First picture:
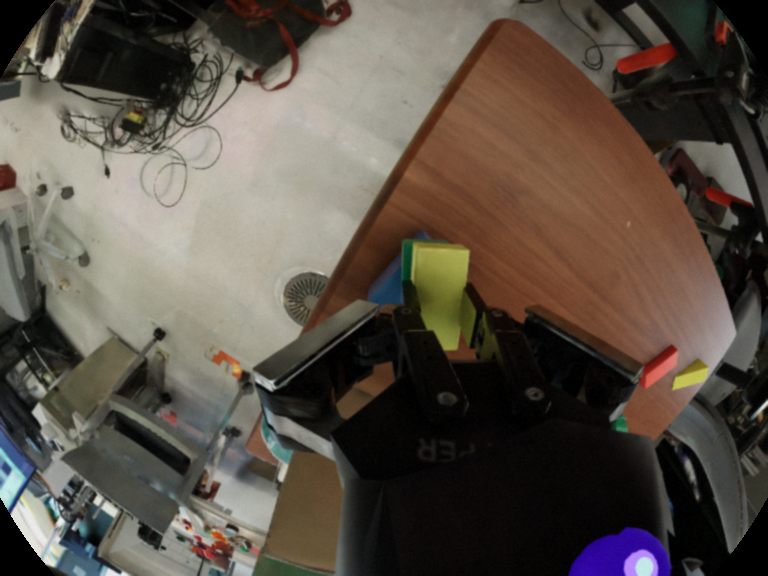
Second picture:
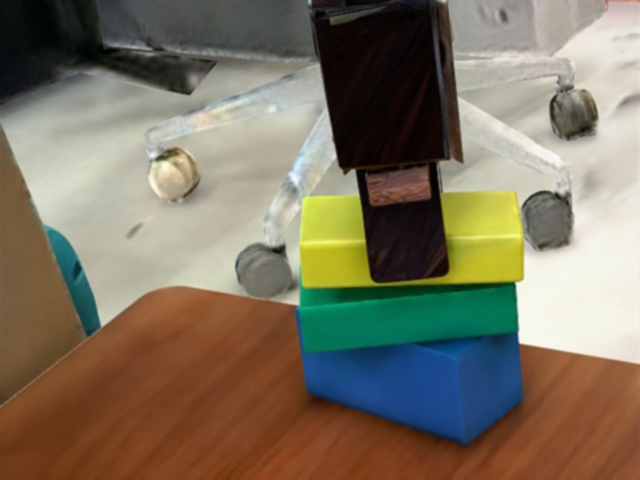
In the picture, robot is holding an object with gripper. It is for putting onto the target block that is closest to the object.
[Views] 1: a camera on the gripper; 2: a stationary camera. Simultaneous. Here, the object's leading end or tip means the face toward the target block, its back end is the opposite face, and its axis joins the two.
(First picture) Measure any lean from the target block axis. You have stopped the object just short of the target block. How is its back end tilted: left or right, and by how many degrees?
Right, 2°

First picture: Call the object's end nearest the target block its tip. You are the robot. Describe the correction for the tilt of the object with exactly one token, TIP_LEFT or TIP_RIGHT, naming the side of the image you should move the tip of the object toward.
TIP_RIGHT

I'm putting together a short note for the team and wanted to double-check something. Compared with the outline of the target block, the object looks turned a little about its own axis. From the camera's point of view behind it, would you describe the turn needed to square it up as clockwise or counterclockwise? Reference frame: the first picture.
Counterclockwise

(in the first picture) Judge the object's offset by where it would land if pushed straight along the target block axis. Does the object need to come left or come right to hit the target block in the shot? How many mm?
Left, 5.1 mm

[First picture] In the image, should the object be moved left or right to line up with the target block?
Left

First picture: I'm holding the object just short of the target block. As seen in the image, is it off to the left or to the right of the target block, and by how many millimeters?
To the right, 5.1 mm

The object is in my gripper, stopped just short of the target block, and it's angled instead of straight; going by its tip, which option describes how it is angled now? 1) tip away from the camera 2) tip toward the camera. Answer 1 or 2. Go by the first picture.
1

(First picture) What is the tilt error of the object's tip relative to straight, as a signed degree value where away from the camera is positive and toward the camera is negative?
+3°

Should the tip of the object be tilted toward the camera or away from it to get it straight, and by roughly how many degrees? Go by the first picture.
Toward the camera, 3°
